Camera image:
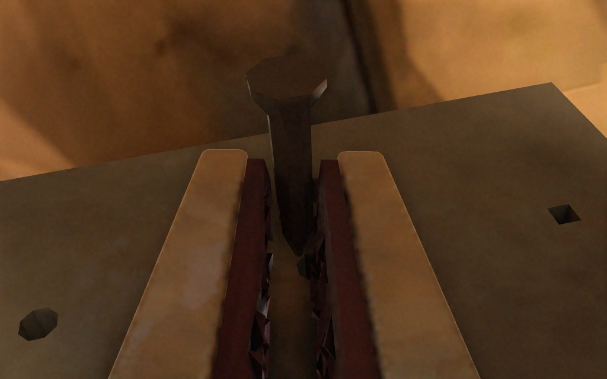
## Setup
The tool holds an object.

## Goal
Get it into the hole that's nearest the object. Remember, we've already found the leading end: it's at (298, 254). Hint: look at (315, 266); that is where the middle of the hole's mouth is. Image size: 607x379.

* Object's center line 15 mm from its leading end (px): (292, 169)
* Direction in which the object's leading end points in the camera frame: [0.04, 0.73, 0.68]
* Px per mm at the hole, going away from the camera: 5.6
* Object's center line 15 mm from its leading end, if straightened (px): (290, 168)
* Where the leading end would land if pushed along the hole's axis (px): (300, 271)
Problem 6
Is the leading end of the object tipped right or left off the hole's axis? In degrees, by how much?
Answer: 1 degree left
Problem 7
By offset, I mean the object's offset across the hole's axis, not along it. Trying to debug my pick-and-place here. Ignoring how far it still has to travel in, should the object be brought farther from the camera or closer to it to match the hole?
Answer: Farther
